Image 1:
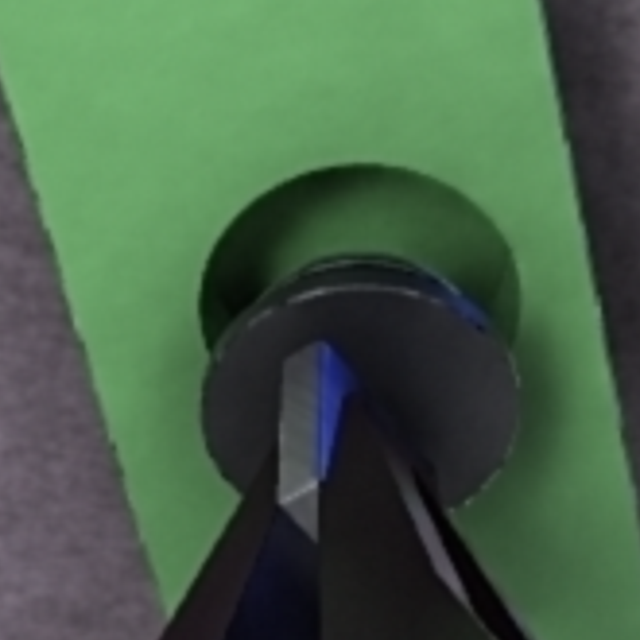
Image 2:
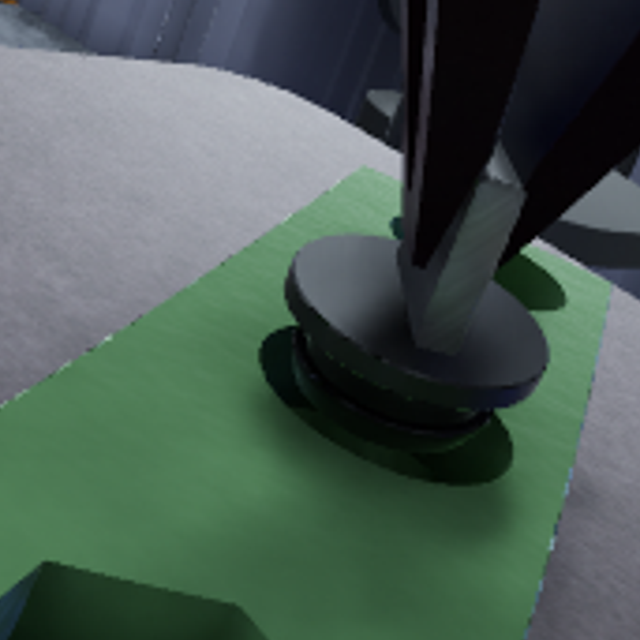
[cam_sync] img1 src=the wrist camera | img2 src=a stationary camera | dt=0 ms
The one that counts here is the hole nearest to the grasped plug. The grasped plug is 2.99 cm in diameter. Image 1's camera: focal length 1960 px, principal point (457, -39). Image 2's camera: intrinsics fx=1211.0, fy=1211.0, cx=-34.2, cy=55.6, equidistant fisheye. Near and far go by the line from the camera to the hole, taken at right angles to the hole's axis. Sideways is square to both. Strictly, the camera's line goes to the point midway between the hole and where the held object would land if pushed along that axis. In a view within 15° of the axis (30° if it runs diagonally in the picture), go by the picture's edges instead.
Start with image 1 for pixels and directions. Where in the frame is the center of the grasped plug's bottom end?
(359, 336)
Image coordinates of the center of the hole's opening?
(361, 307)
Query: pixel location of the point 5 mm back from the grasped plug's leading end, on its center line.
(360, 369)
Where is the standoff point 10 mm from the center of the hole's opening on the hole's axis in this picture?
(362, 363)
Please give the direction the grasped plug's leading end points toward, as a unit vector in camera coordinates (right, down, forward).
[-0.05, -0.46, 0.89]
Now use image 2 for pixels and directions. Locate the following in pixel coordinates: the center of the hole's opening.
(388, 399)
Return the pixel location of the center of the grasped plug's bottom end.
(382, 395)
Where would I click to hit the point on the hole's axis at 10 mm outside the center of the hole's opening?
(426, 323)
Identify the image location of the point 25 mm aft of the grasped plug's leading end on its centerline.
(468, 196)
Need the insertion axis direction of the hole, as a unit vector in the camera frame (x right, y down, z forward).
[-0.29, 0.92, 0.28]
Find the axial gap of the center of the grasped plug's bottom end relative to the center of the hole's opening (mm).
1.2 mm
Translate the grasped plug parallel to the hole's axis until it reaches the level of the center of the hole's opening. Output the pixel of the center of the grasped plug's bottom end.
(378, 404)
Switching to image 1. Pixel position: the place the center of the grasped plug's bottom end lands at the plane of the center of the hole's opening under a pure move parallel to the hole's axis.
(359, 329)
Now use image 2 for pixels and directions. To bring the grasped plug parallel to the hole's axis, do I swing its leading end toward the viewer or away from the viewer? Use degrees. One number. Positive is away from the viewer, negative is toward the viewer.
-5
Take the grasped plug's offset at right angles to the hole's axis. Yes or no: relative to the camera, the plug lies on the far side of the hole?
No
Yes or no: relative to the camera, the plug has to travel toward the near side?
No
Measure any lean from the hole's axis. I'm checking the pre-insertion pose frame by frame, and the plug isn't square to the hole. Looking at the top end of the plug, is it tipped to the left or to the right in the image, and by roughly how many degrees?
To the left, about 2°
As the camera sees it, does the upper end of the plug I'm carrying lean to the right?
No
